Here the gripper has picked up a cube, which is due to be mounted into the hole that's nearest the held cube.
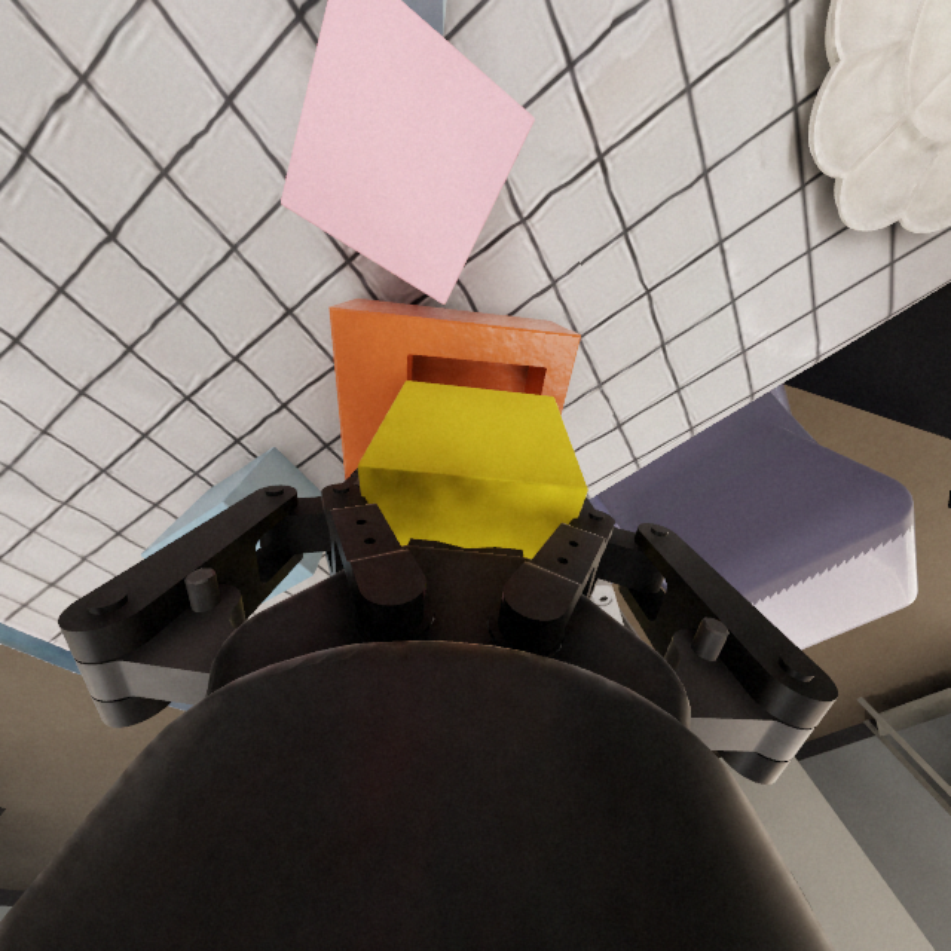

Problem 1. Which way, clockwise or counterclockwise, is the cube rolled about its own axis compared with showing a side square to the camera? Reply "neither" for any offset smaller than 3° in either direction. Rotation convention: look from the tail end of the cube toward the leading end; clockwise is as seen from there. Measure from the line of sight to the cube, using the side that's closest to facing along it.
neither
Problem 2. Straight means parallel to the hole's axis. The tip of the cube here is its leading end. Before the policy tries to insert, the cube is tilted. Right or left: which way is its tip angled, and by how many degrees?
Right, 8 degrees
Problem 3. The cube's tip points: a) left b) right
b
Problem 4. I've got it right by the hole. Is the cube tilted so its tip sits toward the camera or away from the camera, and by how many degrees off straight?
Tip toward the camera, 4°
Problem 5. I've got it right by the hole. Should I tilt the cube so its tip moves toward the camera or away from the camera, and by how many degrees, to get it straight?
Tip away from the camera, 4°
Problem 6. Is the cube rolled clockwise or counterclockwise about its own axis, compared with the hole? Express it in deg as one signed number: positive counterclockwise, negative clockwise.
1
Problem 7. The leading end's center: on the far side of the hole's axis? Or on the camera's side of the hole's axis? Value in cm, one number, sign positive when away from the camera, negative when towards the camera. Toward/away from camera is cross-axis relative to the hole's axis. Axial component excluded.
0.7
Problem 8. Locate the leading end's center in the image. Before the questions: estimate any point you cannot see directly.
(473, 450)
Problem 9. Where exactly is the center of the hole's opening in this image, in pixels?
(471, 426)
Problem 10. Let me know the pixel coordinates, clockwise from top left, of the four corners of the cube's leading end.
(405, 379), (554, 395), (527, 506), (408, 494)
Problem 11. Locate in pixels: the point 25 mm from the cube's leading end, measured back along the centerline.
(470, 478)
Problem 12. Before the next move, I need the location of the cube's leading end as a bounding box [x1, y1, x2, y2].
[405, 379, 554, 506]
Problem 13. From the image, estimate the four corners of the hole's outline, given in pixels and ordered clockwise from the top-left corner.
(407, 353), (547, 367), (522, 483), (405, 477)
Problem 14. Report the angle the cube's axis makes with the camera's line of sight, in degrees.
32
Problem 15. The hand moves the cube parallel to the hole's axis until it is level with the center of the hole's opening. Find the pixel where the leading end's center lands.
(471, 438)
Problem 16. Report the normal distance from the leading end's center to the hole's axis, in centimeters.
0.8
